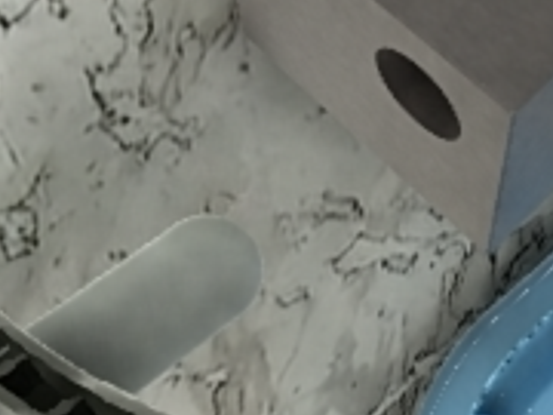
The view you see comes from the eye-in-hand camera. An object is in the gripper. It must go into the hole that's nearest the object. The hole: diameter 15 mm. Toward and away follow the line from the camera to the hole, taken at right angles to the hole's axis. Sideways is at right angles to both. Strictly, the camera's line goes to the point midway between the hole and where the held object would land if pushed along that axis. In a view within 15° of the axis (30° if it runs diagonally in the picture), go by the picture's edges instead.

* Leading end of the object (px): (251, 237)
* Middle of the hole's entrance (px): (417, 94)
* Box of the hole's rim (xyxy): [375, 48, 460, 140]
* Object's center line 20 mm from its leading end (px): (119, 334)
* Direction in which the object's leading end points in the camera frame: [0.79, -0.53, 0.31]
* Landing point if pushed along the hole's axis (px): (407, 101)
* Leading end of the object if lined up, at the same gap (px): (257, 234)
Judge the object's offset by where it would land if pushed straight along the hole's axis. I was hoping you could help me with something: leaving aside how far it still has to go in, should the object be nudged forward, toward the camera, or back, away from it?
forward
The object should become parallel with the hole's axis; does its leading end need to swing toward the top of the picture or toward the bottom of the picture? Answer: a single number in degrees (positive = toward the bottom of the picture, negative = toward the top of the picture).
-3.7
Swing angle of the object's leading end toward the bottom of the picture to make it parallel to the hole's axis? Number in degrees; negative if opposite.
-3.7
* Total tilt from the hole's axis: 3.7°
